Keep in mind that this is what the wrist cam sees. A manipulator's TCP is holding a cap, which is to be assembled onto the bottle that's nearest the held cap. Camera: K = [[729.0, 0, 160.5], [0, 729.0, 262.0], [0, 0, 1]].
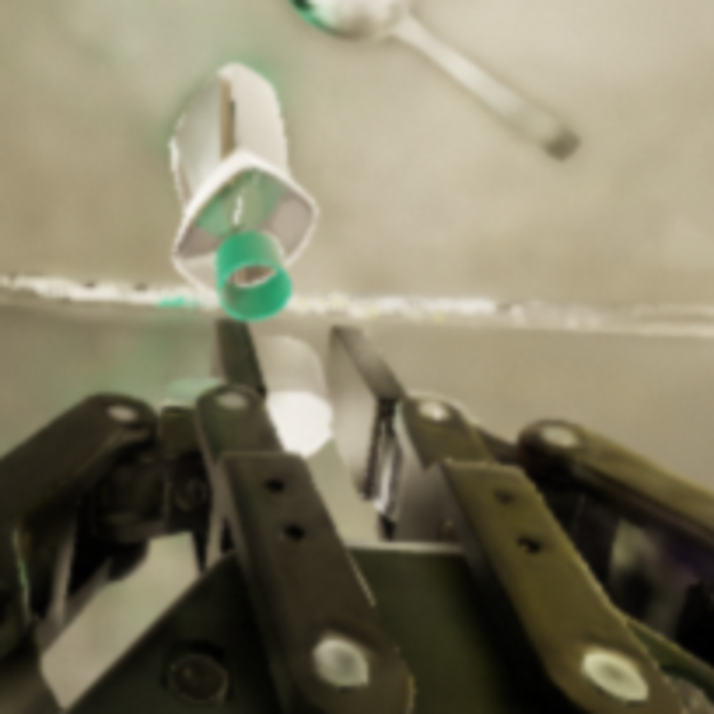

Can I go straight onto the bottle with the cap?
Not yet. Shift the cap 3.2 mm to the near side. Then push it straight on.

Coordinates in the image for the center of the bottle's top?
(254, 291)

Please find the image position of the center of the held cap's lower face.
(271, 372)

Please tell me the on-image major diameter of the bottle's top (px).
74

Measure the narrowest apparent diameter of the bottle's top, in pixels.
59

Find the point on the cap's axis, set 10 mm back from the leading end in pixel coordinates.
(278, 402)

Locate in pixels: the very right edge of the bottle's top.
(291, 284)

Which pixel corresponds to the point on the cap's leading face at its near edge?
(264, 337)

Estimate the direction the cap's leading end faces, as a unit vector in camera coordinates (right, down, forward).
[-0.03, -0.56, 0.83]

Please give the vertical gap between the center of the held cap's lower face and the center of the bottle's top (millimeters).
29.5

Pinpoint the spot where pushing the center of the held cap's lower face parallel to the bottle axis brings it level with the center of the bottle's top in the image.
(257, 300)
